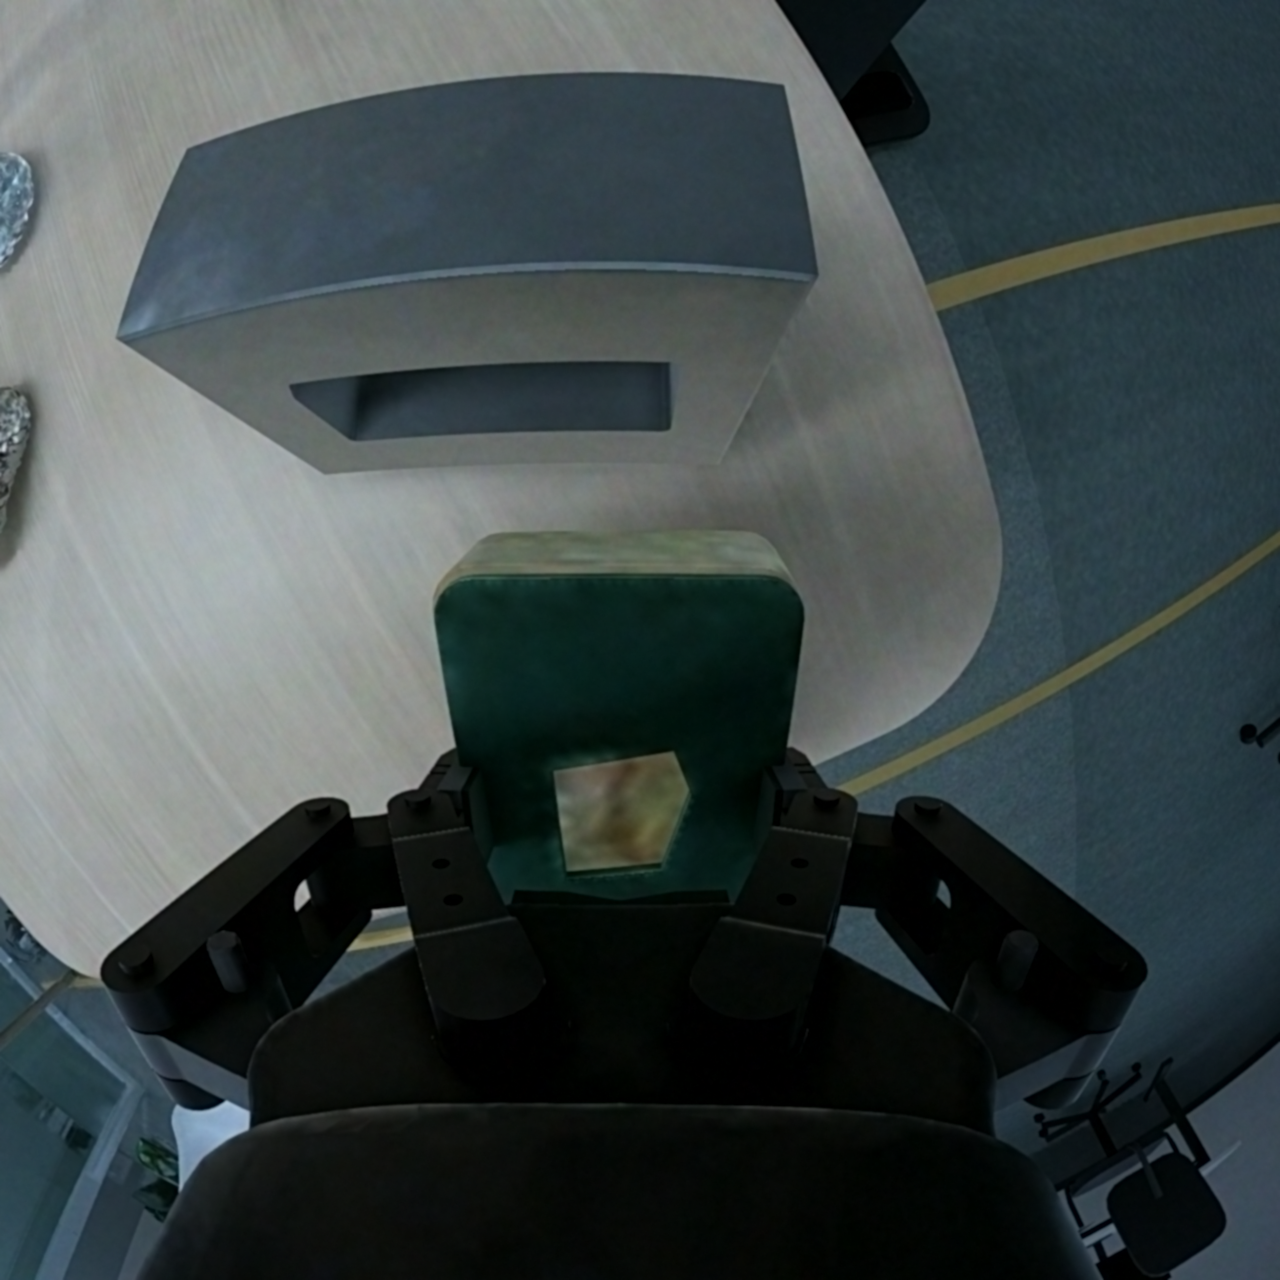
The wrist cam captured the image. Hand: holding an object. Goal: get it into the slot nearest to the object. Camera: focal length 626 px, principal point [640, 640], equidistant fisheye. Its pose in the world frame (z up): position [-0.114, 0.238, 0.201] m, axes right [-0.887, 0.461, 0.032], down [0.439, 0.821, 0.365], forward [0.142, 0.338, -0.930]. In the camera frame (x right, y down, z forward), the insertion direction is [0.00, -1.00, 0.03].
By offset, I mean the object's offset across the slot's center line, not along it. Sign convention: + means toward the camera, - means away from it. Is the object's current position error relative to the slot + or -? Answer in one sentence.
The error is -.

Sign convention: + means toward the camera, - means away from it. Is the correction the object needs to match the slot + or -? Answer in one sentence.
The correction is +.

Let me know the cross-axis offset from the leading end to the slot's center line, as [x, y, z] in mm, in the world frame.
[22.6, -14.0, 3.8]

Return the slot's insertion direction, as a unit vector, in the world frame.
[-0.44, -0.81, -0.39]

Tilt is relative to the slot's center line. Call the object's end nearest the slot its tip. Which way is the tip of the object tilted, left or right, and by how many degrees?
Left, 4 degrees

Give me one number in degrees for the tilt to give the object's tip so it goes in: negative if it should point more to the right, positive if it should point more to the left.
-4°

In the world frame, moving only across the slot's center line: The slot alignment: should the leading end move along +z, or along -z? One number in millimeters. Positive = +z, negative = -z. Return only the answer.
3.8

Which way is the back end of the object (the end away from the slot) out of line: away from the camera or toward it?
Away from the camera

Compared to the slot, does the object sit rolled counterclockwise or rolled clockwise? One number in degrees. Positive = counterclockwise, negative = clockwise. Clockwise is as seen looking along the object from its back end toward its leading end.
1
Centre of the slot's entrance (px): [486, 403]
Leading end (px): [616, 546]
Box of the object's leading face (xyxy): [451, 527, 774, 572]
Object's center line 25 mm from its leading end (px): [618, 660]
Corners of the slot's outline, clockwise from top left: [279, 385], [685, 362], [669, 431], [348, 442]
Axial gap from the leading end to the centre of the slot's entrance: 29.2 mm
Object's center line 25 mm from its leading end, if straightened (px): [616, 674]
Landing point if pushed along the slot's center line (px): [618, 408]
